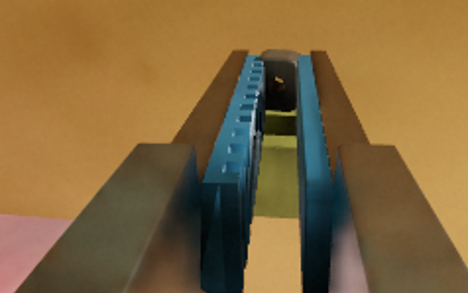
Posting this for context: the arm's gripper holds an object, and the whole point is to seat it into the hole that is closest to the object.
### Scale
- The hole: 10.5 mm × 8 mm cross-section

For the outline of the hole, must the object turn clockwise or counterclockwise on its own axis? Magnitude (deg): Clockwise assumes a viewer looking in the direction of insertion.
Counterclockwise, 6.5°
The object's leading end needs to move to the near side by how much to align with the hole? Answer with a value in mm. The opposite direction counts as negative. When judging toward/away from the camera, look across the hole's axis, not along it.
-6.6
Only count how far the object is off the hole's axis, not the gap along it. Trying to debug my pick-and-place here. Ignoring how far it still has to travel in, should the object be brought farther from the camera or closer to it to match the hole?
Farther
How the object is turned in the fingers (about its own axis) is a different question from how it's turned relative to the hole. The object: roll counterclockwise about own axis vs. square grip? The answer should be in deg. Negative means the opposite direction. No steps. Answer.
-8.2
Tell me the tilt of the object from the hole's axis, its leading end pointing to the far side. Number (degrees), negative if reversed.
-12.9
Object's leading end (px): (279, 105)
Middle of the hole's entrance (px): (277, 124)
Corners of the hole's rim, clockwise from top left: (259, 113), (298, 115), (297, 136), (255, 134)
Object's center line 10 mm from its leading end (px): (278, 64)
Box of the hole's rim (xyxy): [255, 113, 298, 136]
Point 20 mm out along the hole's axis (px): (279, 59)
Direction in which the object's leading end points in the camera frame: [0.00, 0.94, 0.33]
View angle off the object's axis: 64.0°
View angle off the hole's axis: 48.2°
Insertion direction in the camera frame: [-0.03, 0.84, 0.54]
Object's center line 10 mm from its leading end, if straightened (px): (279, 69)
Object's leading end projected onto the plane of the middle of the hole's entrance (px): (278, 143)
